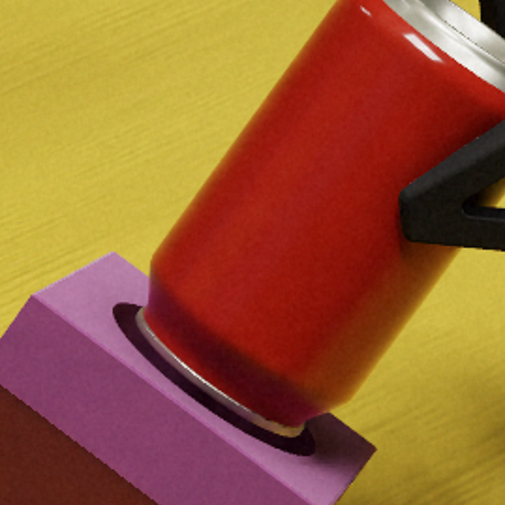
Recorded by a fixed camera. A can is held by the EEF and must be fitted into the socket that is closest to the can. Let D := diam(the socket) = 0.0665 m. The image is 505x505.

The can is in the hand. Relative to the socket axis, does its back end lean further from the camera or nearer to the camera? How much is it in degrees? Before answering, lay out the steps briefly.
If it were straight, the can would be seen about 77° from end-on
It's seen about 77° from end-on
Its back end leans 77 - 77 = 0°
Answer: 0°

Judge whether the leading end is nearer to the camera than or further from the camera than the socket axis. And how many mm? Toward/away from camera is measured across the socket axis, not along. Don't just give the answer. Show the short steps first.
Leading end at (216, 376), socket at (214, 378)
Gap along the axis ≈ 2.3 mm
Pushed straight in, it lands at (211, 382)
Its miss has a component of 5.5 px nearer to the camera
Scale that way ≈ 0.86 px/mm
Offset = 5.5 / 0.86 = 6.4 mm
Answer: Nearer, 6.4 mm

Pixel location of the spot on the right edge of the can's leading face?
(298, 436)

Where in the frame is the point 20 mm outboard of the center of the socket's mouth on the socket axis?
(257, 319)

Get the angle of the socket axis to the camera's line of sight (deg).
77°

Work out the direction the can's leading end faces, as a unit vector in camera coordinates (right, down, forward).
[-0.56, 0.80, 0.22]

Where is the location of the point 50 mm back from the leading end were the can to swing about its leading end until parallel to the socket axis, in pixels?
(325, 226)
